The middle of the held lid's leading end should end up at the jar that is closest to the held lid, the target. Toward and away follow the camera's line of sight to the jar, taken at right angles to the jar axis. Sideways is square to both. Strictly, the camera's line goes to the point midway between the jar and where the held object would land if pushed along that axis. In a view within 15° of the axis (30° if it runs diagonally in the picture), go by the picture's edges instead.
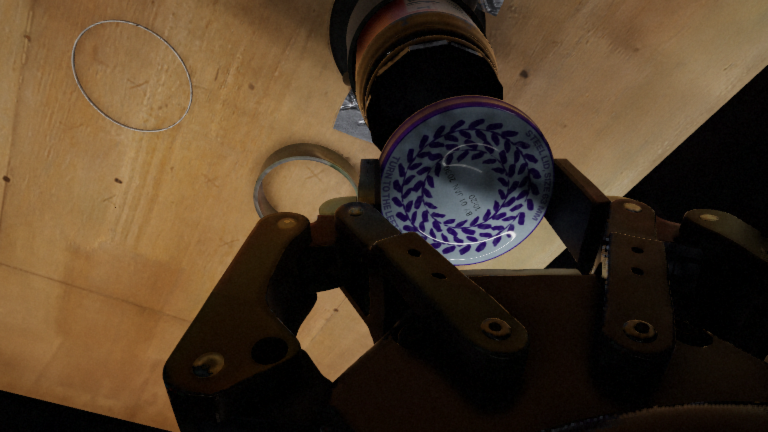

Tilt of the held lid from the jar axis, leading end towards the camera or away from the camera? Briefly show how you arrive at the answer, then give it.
If it were straight, the held lid would be seen about 34° from end-on
It's seen about 27° from end-on
Its rear end leans 34 - 27 = 7° towards the camera, so its leading end points away from the camera
Answer: Away
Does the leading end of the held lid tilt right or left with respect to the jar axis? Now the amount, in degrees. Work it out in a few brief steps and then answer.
Leading end at (462, 183)
10 mm back along its center line: (467, 195)
If it were straight, that would be at (467, 198)
The difference has a component of 1.5 px right
At about 2.85 px/mm, that's 1.5 / 2.85 = 0.5 mm
Its rear end leans asin(0.5 / 10) = 3° that way, so its leading end points left
Answer: Left, 3°
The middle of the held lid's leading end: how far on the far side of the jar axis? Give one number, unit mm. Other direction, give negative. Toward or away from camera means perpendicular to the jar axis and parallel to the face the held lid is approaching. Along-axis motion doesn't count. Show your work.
Leading end at (462, 183), jar at (435, 115)
Gap along the axis ≈ 39.6 mm
Pushed straight on, it lands at (446, 137)
Its miss has a component of 24.3 px away from the camera
Scale that way ≈ 2.05 px/mm
Offset = 24.3 / 2.05 = 11.9 mm
Answer: 11.9
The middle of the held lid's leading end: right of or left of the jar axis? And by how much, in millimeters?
Right, 1.6 mm
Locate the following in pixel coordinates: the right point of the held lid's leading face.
(549, 152)
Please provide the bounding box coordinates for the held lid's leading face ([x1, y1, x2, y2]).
[374, 95, 550, 257]
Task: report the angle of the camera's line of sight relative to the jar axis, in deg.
25°
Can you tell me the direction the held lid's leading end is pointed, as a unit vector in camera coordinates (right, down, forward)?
[-0.04, -0.48, 0.88]
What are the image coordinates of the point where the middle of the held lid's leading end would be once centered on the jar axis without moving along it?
(449, 159)
